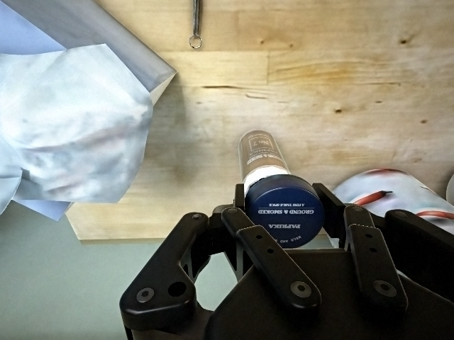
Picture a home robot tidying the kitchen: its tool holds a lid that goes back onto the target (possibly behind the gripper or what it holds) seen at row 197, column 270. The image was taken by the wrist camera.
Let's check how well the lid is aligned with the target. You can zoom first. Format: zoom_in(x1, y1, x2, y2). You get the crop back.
zoom_in(220, 130, 360, 270)
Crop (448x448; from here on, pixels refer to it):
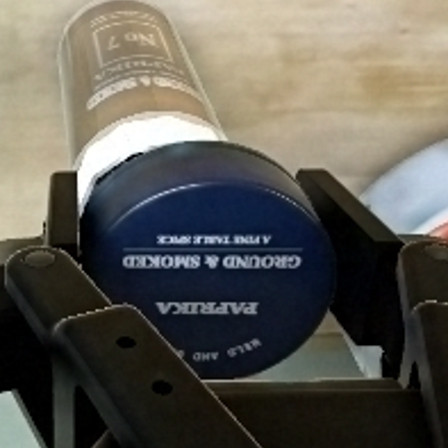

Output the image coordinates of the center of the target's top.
(163, 214)

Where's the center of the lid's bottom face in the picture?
(193, 245)

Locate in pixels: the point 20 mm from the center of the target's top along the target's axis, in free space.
(178, 266)

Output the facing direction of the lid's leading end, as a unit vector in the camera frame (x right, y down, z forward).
[0.03, -0.42, 0.91]

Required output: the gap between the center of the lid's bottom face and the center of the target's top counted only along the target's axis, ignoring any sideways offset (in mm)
29.0

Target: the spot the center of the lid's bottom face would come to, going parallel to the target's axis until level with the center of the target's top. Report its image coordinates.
(168, 171)

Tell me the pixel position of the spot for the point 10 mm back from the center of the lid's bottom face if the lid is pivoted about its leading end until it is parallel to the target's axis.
(203, 277)

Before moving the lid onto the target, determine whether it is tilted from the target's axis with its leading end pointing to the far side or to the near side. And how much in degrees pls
6.5° to the far side

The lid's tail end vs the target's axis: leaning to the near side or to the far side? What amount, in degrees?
6.5° to the near side

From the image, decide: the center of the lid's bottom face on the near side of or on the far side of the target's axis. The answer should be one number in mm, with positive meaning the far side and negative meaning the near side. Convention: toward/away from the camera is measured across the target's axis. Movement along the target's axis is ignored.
-13.2

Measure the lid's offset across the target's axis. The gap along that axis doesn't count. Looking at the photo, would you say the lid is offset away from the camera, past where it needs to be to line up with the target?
No

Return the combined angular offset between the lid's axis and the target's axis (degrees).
6.5
